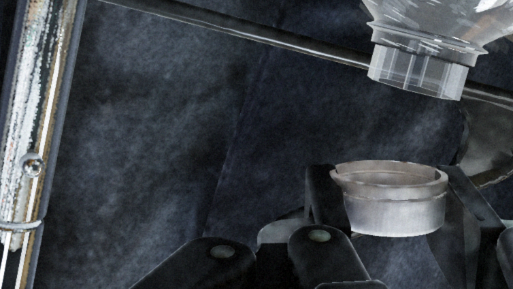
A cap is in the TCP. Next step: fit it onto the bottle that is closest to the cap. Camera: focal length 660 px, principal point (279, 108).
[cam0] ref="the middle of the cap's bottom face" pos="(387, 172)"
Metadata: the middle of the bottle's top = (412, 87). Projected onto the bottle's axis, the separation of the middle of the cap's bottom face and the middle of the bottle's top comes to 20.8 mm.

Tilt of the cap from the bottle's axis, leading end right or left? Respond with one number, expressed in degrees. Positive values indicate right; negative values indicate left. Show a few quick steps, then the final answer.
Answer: Leading end at (387, 172)
10 mm back along its center line: (386, 212)
If it were straight, that would be at (377, 211)
The difference has a component of 9.3 px right
At about 4.17 px/mm, that's 9.3 / 4.17 = 2.2 mm
Its tail end leans asin(2.2 / 10) = 13° that way, so its leading end points left
Final answer: -13
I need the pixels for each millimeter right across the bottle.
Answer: 4.2
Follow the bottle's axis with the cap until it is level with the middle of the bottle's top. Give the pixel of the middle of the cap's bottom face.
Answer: (410, 89)
